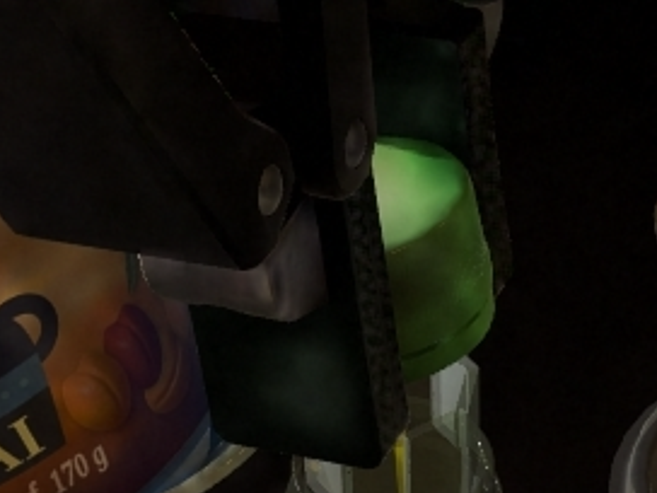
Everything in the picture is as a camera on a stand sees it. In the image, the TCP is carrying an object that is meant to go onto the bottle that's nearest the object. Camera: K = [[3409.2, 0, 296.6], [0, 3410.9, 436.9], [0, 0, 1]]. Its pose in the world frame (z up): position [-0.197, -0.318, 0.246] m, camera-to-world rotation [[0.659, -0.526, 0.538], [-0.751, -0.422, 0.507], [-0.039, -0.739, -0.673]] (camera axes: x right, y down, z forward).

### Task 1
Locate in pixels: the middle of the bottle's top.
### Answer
(390, 381)
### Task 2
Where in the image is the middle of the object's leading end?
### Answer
(386, 322)
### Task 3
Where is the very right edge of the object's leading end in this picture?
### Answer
(495, 305)
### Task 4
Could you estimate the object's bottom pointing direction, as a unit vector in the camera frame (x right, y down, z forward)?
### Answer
[0.19, 0.78, 0.60]
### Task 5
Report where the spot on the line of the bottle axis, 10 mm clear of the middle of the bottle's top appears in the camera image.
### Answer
(388, 315)
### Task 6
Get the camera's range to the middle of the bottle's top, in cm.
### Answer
39.4 cm
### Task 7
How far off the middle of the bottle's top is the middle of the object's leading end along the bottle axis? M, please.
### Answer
0.0085 m
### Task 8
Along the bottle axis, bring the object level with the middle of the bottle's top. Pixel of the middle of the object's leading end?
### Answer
(388, 378)
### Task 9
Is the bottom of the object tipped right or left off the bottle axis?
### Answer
Right
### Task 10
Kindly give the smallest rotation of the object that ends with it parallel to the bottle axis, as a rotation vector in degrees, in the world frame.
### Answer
[10, 2, 0]
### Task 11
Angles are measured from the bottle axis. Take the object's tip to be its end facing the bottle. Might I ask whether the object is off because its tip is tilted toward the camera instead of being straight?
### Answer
Yes
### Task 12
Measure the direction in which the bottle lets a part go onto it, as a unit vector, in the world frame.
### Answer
[0.00, 0.00, -1.00]
